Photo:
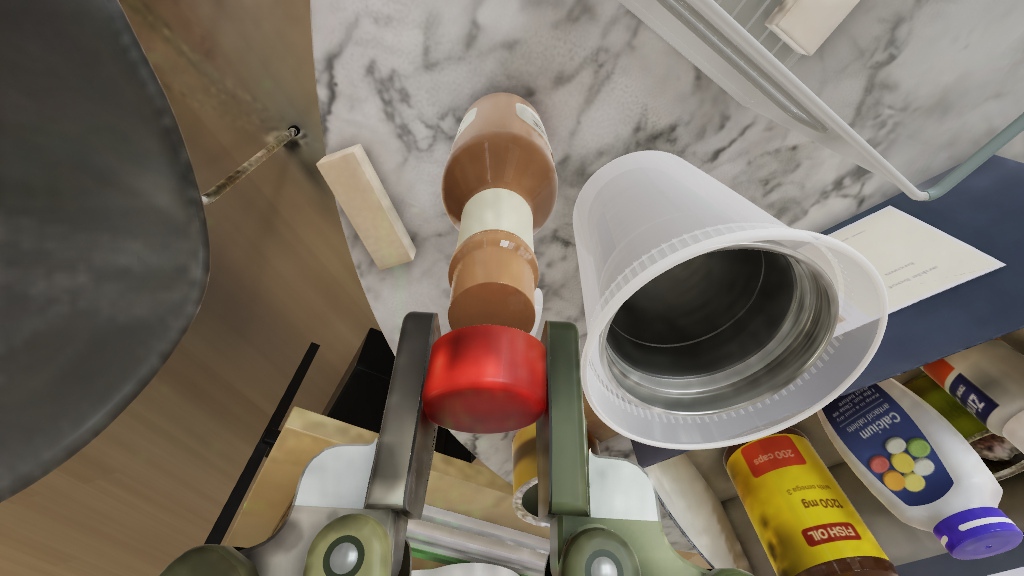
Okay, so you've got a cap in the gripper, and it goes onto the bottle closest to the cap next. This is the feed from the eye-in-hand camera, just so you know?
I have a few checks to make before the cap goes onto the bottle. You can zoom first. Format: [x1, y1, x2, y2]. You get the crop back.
[330, 160, 630, 460]
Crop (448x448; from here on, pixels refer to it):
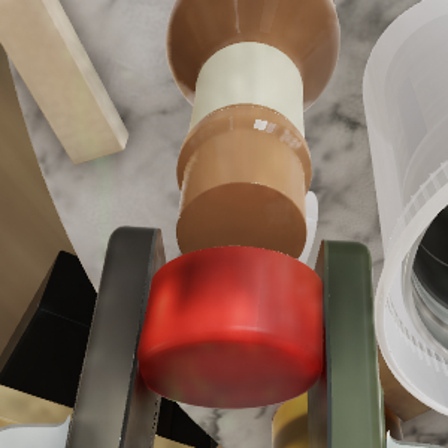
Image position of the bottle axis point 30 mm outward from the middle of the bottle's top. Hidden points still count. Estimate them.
(239, 380)
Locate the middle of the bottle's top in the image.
(241, 236)
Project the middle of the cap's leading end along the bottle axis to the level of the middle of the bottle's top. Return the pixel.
(238, 210)
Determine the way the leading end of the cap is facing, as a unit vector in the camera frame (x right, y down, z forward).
[0.01, -0.79, 0.61]
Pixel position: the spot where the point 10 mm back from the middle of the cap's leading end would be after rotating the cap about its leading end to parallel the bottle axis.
(235, 349)
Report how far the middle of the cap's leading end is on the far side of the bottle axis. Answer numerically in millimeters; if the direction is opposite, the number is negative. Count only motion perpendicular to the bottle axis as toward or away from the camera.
-6
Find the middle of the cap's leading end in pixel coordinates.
(236, 294)
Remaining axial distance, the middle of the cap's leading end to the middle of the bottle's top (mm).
20 mm
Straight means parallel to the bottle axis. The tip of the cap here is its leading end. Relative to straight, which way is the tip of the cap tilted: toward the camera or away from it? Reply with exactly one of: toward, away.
toward
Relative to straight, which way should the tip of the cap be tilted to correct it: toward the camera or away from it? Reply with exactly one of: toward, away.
away
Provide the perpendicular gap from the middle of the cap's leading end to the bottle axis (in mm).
6
